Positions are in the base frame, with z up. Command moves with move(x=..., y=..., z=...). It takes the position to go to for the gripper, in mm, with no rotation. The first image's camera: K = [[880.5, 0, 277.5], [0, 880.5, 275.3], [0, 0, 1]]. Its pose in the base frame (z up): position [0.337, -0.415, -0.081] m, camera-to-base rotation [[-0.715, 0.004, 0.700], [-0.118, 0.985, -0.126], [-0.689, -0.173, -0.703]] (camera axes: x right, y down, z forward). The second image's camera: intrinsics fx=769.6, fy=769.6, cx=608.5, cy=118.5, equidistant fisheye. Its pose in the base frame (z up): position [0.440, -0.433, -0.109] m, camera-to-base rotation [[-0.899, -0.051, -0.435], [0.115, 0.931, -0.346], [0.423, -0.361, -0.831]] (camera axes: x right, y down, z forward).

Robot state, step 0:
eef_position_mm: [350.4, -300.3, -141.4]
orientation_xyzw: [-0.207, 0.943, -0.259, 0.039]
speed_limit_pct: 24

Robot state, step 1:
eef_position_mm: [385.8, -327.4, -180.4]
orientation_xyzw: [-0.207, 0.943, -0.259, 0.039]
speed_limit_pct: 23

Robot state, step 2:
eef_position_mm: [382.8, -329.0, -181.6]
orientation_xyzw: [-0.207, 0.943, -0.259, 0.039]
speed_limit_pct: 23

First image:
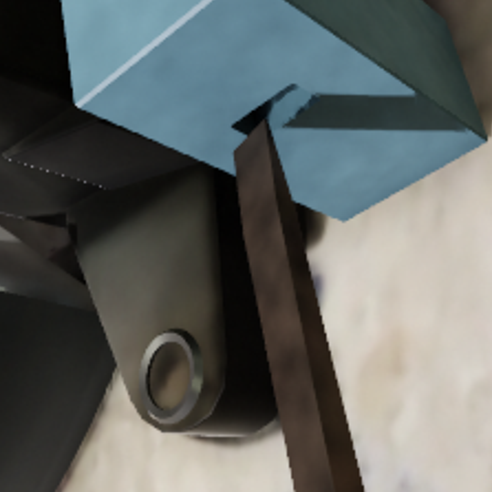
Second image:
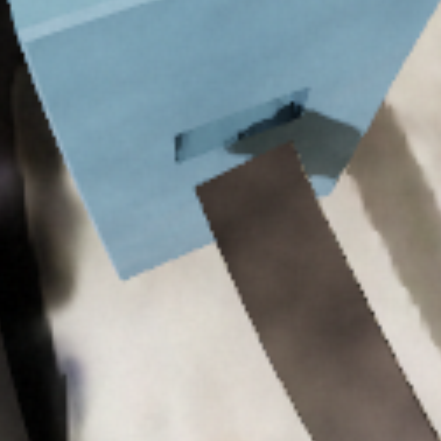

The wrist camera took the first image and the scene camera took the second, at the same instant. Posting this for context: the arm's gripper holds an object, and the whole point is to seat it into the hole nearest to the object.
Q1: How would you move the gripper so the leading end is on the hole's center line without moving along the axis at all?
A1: move(x=380.9, y=-329.9, z=-187.1)
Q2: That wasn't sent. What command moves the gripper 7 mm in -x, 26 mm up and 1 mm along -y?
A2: move(x=375.8, y=-330.0, z=-155.6)
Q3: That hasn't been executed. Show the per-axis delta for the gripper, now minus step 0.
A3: [32.4, -28.7, -40.2]
